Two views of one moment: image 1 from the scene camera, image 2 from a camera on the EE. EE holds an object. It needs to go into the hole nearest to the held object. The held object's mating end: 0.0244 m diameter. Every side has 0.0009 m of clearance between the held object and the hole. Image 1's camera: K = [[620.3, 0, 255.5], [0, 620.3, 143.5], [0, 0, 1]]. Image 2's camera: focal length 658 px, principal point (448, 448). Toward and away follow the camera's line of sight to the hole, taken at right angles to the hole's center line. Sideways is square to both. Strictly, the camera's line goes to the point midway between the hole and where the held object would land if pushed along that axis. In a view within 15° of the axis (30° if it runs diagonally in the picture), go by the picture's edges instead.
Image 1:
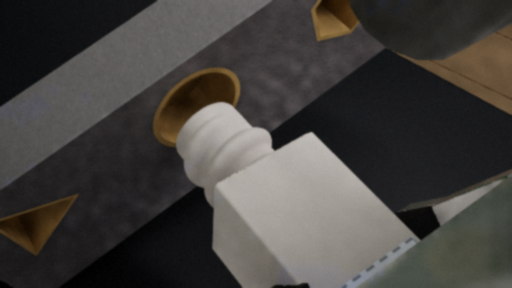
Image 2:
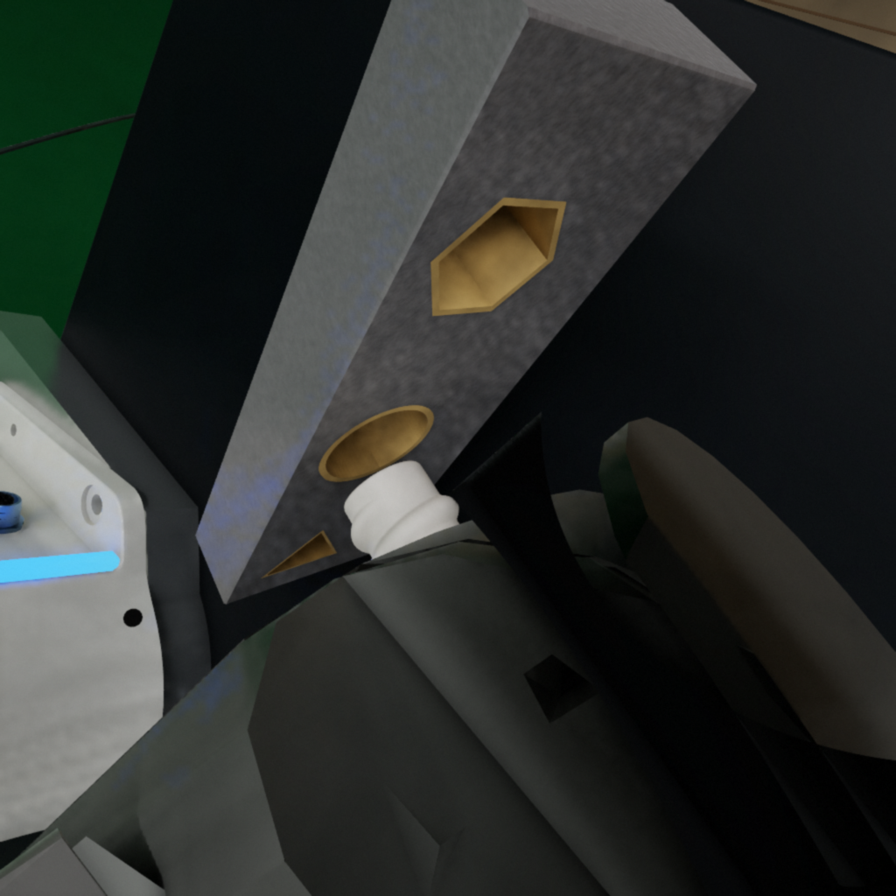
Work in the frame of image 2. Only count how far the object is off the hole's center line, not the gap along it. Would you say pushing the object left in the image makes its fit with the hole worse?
Yes

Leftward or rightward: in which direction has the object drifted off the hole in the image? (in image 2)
Leftward

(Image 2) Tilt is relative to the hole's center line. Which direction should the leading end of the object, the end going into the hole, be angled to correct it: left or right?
right

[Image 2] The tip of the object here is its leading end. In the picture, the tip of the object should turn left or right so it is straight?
right

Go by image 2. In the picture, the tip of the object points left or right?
left
